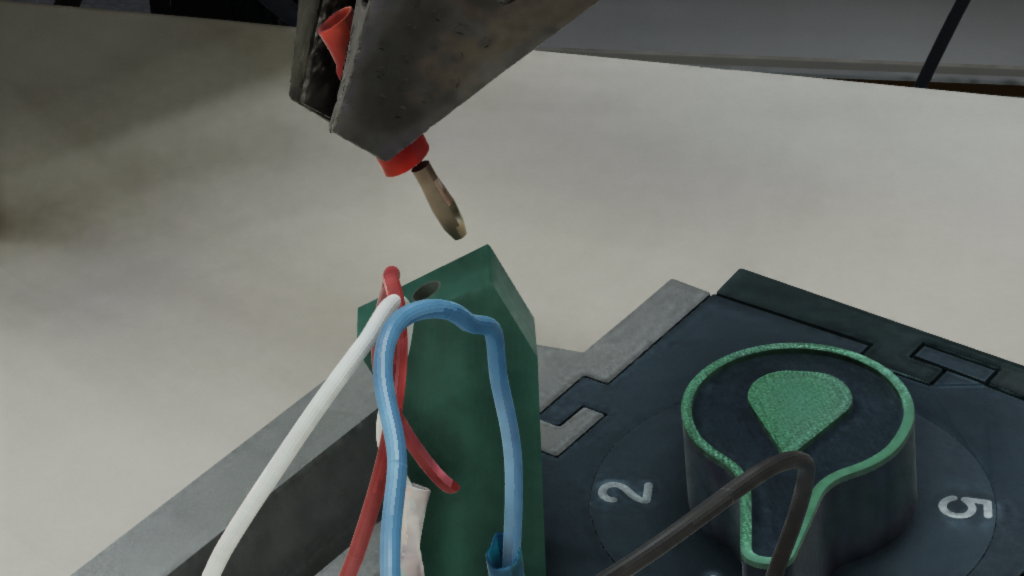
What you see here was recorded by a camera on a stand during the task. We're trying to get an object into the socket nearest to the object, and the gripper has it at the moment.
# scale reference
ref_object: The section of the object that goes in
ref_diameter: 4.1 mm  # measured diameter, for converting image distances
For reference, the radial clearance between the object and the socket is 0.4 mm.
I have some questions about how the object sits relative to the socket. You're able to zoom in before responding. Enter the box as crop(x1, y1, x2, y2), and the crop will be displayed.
crop(380, 130, 590, 340)
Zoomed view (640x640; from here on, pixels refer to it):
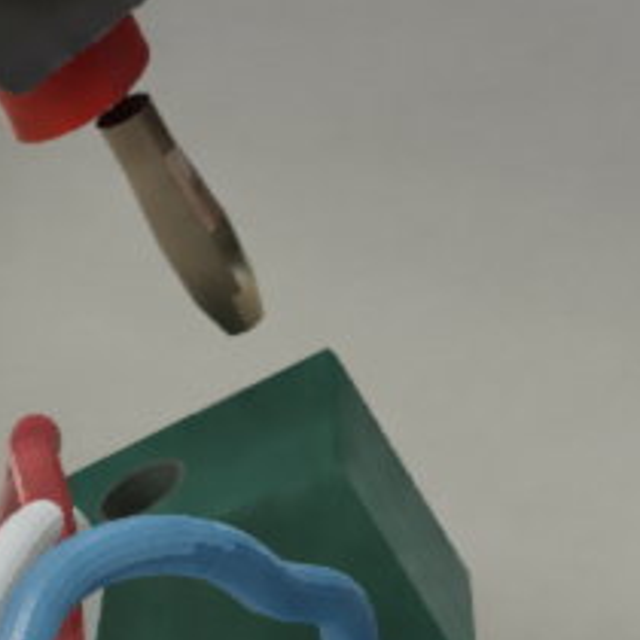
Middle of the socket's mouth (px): (140, 490)
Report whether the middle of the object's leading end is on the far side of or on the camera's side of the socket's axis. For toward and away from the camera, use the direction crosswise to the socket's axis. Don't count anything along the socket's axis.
Far side
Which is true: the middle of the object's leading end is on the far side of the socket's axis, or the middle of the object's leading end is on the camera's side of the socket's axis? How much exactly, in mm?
Far side, 2 mm
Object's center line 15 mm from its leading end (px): (124, 101)
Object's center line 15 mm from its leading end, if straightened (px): (113, 109)
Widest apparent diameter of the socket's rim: 92 px
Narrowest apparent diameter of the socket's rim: 38 px
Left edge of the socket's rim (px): (101, 515)
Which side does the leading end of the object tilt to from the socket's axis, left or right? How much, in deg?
Left, 3 degrees
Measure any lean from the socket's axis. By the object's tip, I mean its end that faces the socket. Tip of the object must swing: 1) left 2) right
2
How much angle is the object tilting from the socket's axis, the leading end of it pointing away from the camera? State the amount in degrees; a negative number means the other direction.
-1
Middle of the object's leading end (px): (244, 323)
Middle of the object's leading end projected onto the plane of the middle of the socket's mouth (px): (283, 387)
